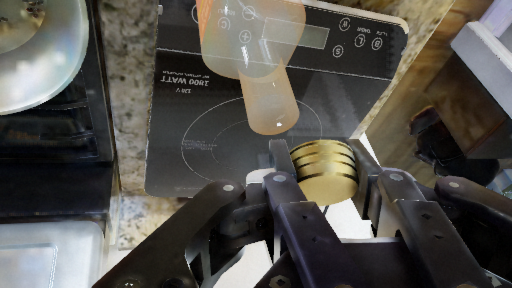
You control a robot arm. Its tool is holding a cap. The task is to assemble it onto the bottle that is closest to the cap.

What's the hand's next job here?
Swing the cap's back end 8° to the right, pivoting on its leading end. Move the cap 14.2 mm to the left and 8.9 mm toward the viewer. Then guide it straight on.
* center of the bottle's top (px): [274, 118]
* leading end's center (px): [318, 158]
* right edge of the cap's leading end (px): [353, 153]
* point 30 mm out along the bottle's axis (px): [287, 169]
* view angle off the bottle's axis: 49°

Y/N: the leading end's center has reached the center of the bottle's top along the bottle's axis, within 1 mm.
no
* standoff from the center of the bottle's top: 23.4 mm
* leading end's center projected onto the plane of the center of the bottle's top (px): [305, 120]
